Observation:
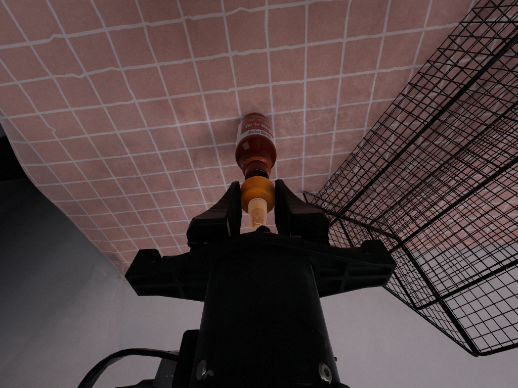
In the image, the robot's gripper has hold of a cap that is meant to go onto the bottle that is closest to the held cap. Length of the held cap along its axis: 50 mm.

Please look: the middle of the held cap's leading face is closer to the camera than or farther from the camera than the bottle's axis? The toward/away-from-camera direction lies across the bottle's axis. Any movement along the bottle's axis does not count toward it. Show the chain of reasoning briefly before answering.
Leading end at (257, 190), bottle at (256, 178)
Gap along the axis ≈ 24.4 mm
Pushed straight on, it lands at (257, 176)
Its miss has a component of 2.3 px closer to the camera
Scale that way ≈ 0.83 px/mm
Offset = 2.3 / 0.83 = 2.8 mm
Answer: closer
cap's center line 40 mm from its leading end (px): (258, 220)
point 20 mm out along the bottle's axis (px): (257, 190)
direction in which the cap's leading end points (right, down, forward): [-0.03, -0.57, 0.82]
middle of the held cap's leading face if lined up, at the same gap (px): (257, 193)
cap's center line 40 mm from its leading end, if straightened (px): (258, 221)
